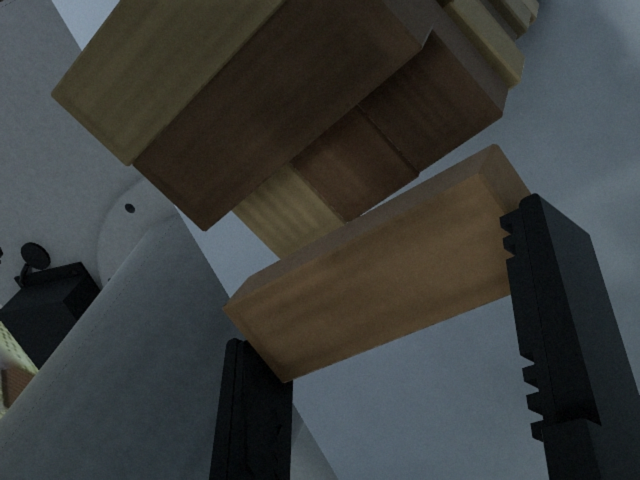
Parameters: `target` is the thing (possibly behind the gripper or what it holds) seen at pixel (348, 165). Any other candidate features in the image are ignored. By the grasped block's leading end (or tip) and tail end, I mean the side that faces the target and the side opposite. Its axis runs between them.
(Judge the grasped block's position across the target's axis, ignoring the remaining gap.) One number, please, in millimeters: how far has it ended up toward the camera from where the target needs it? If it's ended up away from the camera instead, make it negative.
-6.5 mm
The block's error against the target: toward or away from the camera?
Away
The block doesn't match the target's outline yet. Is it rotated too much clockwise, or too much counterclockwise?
It's rotated too much clockwise.
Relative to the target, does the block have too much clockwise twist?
Yes.
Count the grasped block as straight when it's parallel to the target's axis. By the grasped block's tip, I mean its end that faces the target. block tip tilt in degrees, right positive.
6
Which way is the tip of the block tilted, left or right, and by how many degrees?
Right, 6 degrees
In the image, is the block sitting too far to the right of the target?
Yes
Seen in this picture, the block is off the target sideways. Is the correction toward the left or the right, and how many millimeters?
Toward the left, 15.6 mm
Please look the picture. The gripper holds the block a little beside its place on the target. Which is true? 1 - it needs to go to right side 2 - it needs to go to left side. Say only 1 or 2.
2
